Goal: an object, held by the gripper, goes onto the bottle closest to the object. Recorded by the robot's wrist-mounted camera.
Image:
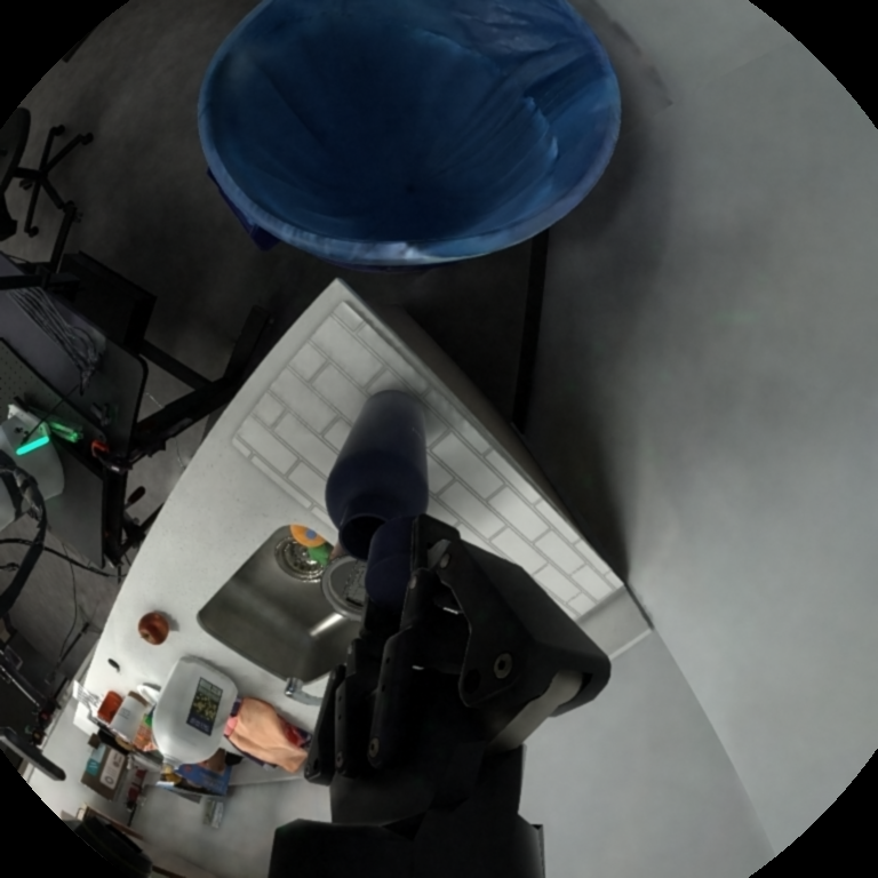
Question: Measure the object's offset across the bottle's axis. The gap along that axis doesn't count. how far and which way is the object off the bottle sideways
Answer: 23.9 mm right

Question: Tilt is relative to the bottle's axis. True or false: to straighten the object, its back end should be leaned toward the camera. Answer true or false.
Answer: true

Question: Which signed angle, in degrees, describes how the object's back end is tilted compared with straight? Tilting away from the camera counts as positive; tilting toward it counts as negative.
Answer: +3°

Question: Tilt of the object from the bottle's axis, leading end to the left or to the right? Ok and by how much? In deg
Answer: right, 1°

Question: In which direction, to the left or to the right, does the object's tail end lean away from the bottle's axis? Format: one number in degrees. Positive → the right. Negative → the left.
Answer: -1

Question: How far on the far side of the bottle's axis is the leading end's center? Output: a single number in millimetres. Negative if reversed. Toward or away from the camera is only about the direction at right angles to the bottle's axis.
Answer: -16.7

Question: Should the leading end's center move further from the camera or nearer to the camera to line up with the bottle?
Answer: further

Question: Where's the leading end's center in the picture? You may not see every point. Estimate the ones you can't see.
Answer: (413, 548)

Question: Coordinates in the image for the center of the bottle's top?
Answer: (369, 539)

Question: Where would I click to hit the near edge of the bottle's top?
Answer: (370, 512)

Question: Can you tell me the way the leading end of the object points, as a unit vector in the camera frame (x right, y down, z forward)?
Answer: [-0.03, -0.42, 0.91]

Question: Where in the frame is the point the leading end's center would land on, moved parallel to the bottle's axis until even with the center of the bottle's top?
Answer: (413, 520)
